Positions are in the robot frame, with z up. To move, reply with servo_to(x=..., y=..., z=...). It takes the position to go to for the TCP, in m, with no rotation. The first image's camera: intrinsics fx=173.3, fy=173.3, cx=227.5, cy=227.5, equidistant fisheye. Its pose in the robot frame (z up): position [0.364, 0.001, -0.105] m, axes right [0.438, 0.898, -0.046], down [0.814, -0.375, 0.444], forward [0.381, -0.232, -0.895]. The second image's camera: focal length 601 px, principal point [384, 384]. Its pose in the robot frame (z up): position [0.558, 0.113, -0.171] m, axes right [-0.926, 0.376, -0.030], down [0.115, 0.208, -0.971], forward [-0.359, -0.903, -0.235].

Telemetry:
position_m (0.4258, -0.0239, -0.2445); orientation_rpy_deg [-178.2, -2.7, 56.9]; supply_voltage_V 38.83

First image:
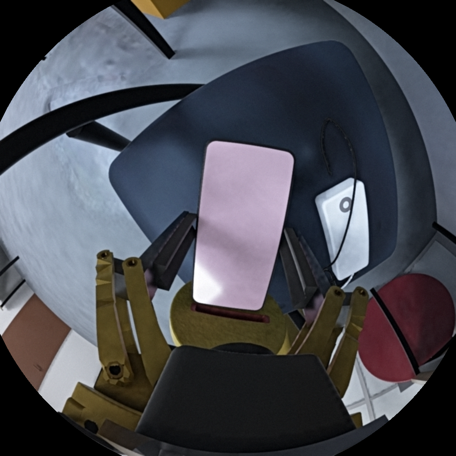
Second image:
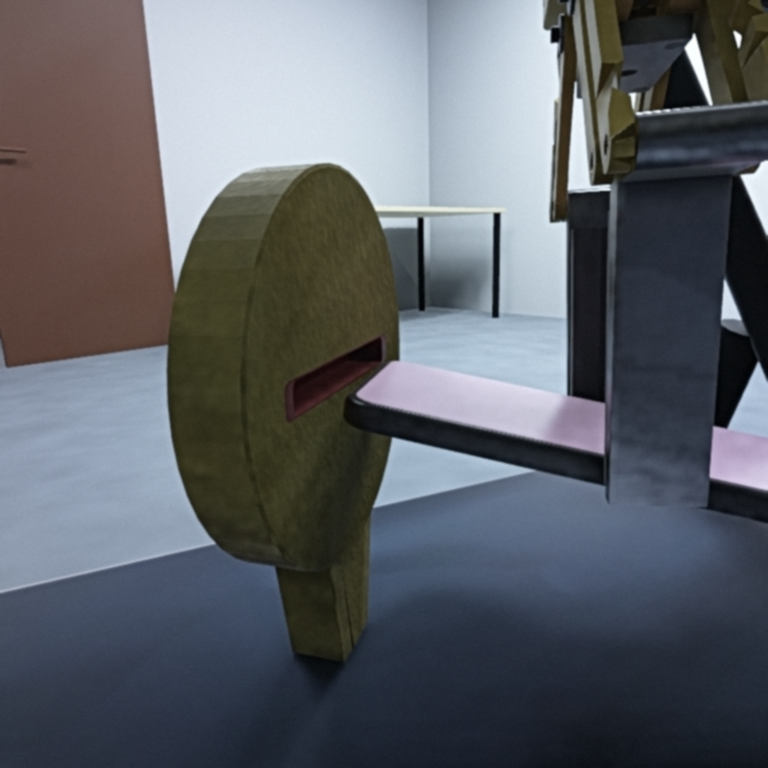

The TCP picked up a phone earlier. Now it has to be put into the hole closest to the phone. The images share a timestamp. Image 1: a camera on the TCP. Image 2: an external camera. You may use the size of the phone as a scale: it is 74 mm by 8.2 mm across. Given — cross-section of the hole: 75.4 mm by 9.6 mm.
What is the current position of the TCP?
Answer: (0.4258, -0.0239, -0.2445)
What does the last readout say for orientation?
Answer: [-178.2, -2.7, 56.9]
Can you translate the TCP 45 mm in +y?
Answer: servo_to(x=0.4258, y=0.0211, z=-0.2445)
